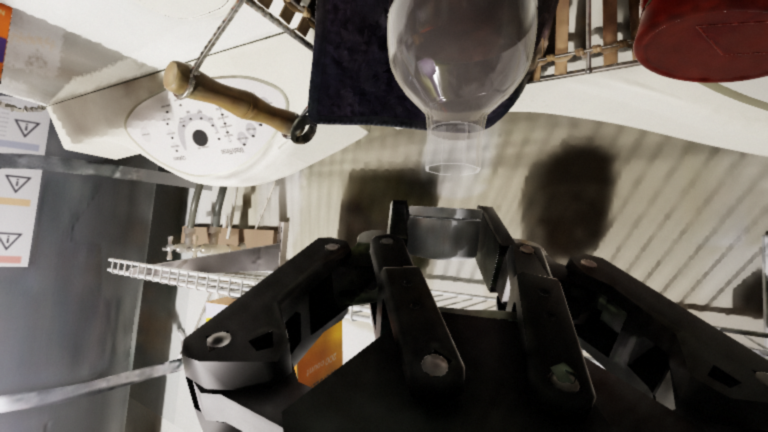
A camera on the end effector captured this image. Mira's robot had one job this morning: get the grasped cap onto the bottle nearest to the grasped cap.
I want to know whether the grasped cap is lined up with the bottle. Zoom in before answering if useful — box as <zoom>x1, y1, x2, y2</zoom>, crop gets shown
<zoom>370, 100, 560, 290</zoom>
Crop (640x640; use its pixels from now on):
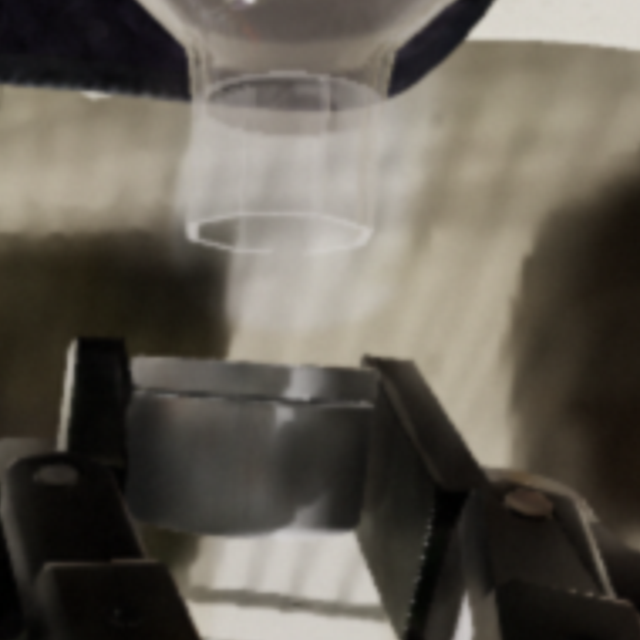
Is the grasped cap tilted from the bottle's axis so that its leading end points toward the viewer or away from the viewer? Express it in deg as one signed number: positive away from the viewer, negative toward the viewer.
-7
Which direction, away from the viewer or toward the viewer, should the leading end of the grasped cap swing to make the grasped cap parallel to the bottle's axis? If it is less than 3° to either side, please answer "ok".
away
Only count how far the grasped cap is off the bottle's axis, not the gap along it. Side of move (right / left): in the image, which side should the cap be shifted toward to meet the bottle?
Right
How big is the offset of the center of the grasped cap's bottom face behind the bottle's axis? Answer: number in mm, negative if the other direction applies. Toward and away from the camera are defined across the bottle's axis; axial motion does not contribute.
-12
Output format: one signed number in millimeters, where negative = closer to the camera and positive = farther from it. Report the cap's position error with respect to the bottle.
-12
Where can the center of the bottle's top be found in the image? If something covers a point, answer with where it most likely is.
x=277, y=235
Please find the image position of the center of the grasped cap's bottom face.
x=253, y=362
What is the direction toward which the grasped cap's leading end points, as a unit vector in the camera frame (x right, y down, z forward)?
[0.05, -1.00, -0.04]
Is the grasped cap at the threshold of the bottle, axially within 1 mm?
no
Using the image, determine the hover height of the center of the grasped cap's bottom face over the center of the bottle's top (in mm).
19
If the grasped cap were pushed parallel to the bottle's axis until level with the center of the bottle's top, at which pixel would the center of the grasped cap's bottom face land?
x=261, y=213
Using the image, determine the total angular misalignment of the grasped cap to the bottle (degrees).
7
